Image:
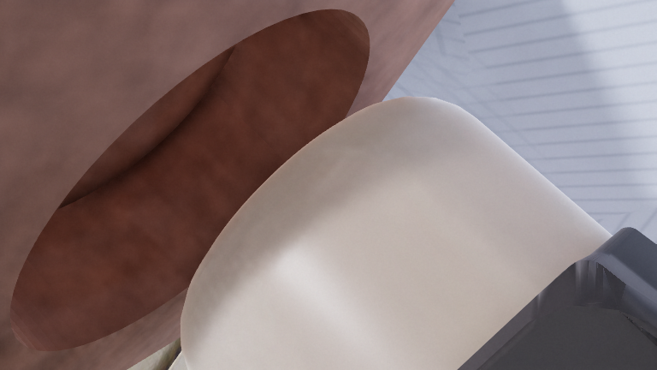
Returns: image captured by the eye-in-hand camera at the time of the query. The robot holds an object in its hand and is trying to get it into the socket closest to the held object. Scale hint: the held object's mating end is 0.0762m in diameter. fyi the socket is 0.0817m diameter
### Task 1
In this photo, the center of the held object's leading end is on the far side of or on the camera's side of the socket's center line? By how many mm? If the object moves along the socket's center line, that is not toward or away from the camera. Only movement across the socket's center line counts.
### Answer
far side, 19 mm

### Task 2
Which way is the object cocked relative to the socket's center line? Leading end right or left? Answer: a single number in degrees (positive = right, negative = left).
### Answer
0

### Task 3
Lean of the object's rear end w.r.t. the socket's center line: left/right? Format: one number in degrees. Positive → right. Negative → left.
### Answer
0

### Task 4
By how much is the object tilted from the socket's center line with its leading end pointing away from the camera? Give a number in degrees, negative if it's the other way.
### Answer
1

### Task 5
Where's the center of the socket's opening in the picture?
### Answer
(212, 191)

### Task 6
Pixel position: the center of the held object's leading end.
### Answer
(293, 204)

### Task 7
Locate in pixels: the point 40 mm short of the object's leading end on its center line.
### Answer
(432, 346)

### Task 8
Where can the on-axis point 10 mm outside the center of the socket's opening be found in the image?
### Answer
(249, 228)

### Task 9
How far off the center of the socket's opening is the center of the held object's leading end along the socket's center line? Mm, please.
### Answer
8 mm

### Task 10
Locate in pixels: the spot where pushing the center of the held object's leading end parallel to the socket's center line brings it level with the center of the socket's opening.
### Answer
(267, 179)

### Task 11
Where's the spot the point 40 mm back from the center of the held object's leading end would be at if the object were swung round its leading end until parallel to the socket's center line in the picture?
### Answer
(434, 345)

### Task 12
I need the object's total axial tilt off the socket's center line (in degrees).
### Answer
1°
